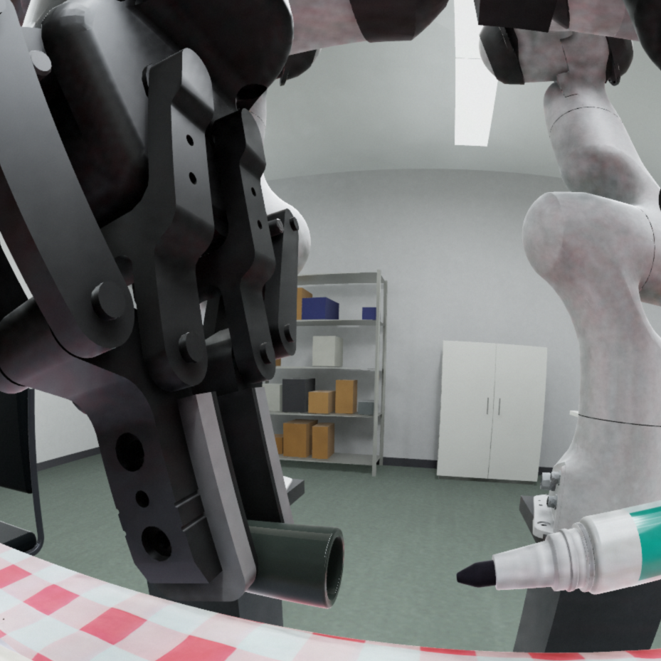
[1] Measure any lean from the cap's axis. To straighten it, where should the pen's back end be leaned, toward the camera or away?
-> It should be leaned away from the camera.
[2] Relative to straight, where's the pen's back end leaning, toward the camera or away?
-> It's leaning toward the camera.
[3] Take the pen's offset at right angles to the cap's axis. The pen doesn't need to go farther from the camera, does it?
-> No, it doesn't.
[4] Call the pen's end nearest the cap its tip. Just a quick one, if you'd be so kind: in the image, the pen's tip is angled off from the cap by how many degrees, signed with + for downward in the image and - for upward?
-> +11.8°
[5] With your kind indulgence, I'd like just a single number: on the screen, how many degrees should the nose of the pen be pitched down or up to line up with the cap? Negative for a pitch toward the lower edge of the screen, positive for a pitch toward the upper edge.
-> +11.8°
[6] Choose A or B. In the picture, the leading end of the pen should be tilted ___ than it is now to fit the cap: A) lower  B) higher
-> B
